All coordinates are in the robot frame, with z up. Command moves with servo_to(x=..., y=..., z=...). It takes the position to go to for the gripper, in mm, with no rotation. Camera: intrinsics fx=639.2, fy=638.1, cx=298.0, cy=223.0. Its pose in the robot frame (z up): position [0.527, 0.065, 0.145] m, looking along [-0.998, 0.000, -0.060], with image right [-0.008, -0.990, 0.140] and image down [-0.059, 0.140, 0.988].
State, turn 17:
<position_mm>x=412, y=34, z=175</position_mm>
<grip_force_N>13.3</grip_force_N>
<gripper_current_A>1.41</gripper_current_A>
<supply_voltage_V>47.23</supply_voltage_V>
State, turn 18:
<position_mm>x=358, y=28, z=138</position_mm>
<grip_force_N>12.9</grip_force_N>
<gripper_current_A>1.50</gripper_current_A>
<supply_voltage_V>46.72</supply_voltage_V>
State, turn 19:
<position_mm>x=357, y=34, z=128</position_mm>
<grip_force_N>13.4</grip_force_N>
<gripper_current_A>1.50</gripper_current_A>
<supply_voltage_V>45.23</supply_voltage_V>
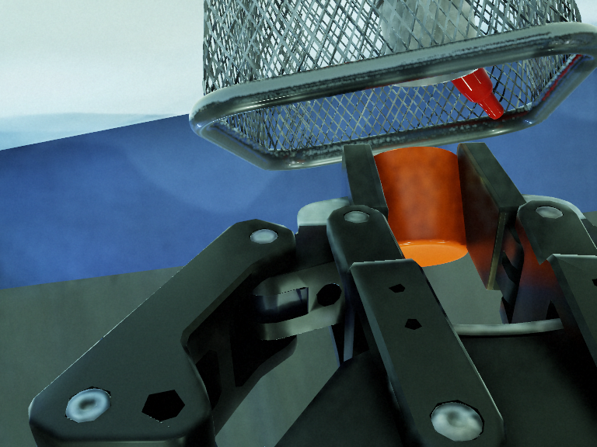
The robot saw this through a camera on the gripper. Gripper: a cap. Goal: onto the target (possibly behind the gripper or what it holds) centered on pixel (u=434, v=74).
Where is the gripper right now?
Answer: x=357, y=34, z=128
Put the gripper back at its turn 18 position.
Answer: servo_to(x=358, y=28, z=138)
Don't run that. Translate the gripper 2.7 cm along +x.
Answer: servo_to(x=384, y=34, z=128)
